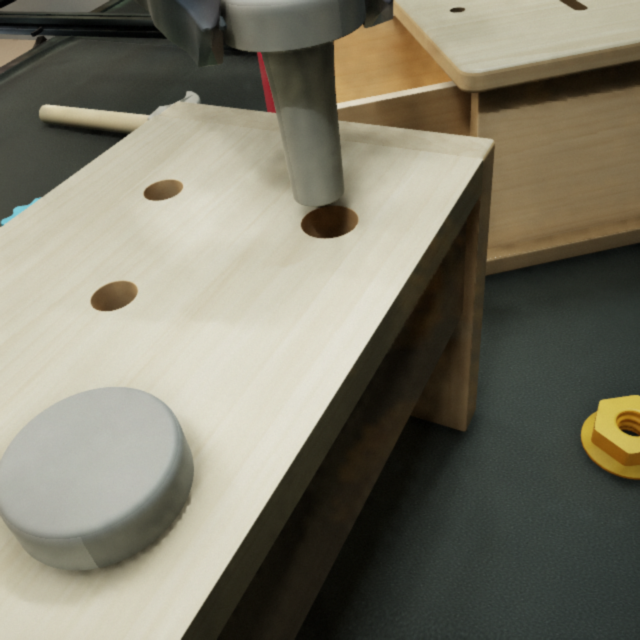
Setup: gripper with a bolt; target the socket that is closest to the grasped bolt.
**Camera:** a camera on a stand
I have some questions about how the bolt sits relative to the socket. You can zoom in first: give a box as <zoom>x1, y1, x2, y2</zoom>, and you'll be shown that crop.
<zoom>140, 10, 460, 330</zoom>
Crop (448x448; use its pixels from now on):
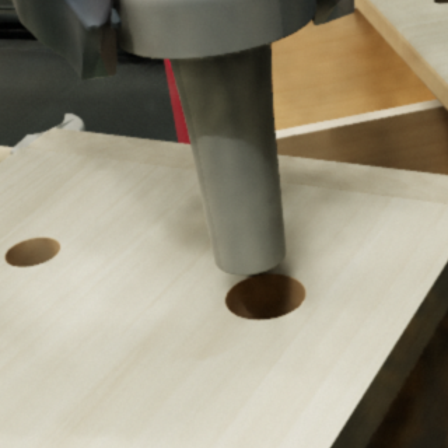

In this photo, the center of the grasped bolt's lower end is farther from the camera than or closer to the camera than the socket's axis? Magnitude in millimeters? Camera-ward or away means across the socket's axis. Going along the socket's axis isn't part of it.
5.9 mm farther

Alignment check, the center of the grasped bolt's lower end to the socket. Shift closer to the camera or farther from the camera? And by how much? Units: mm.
5.9 mm closer

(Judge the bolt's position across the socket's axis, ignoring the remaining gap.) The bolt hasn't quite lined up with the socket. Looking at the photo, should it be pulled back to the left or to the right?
It should be pulled back to the right.

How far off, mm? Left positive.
1.9 mm

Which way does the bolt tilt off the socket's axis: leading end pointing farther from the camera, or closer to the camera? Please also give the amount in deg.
1 deg closer

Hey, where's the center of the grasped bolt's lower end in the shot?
[250, 256]

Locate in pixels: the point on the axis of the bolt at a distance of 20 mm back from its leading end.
[236, 162]

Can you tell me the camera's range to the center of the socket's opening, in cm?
18.9 cm

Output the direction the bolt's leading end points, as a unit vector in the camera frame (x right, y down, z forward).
[0.13, 0.75, 0.64]

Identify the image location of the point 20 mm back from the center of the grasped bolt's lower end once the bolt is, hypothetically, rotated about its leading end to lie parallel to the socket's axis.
[238, 163]
